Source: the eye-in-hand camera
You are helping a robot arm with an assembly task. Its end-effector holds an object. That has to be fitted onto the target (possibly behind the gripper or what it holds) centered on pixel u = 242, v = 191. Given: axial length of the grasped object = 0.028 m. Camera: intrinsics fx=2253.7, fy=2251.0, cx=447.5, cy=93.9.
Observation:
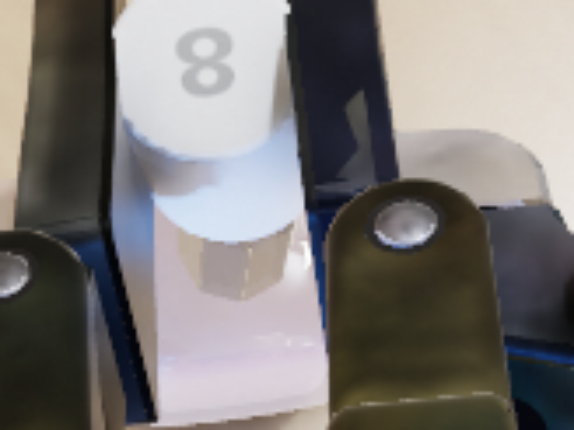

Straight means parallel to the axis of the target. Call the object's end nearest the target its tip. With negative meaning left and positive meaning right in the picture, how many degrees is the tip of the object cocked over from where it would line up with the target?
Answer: 6°
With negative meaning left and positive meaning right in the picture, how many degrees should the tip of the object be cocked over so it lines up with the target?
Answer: -6°
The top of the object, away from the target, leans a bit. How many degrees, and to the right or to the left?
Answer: 6° to the left
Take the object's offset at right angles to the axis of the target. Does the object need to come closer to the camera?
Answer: No.
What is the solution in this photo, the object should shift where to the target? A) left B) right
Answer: B
